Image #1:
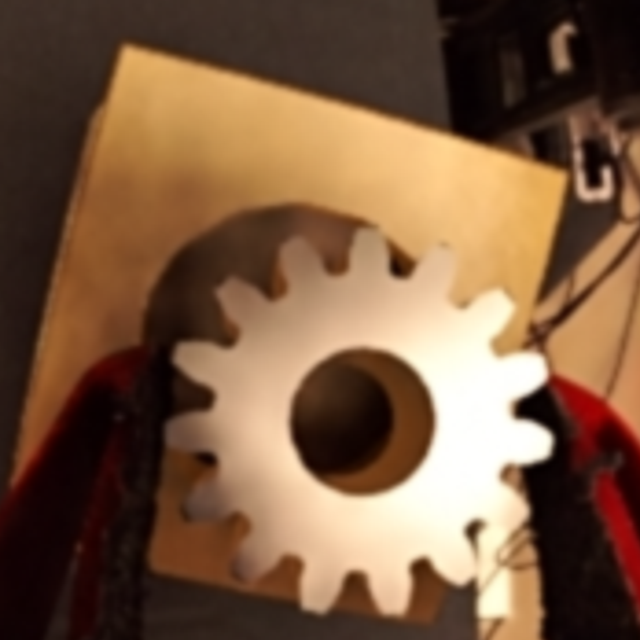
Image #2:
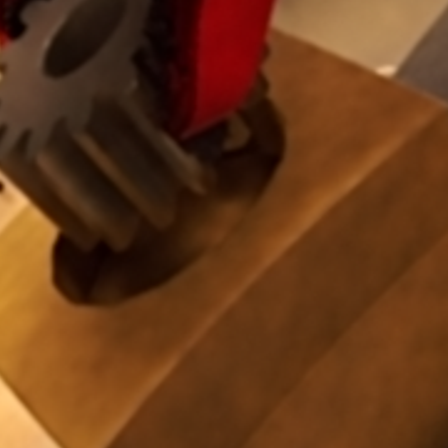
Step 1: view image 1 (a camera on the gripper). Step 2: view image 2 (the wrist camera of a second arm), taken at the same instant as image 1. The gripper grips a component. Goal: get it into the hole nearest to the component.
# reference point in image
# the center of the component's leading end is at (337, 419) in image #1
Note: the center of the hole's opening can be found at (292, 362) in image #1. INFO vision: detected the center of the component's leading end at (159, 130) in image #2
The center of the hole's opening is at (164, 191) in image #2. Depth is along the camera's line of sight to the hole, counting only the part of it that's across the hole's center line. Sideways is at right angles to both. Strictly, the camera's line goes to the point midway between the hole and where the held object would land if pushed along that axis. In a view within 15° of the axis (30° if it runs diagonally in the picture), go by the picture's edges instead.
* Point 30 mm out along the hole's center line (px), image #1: (325, 411)
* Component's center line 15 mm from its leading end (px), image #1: (351, 421)
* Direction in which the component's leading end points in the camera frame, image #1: [-0.02, 0.18, 0.98]
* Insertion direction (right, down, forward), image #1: [-0.08, -0.05, 1.00]
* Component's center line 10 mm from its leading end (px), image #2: (130, 93)
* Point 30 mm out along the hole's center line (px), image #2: (92, 37)
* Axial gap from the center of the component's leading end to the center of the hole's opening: 5.4 mm
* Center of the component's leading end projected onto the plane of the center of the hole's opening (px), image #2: (171, 155)
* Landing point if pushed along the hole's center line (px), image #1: (331, 410)

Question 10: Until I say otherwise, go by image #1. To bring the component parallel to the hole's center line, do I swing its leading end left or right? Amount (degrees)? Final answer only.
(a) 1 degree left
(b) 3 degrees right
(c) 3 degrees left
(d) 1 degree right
c

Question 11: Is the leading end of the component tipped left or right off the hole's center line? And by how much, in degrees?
3 degrees right

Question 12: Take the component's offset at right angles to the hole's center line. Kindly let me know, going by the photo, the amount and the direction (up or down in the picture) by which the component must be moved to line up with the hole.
Up, 7.0 mm

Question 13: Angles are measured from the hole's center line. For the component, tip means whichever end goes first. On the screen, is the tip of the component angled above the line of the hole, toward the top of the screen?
No

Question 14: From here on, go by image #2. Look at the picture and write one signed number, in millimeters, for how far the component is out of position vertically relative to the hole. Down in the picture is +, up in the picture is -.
-3.5 mm
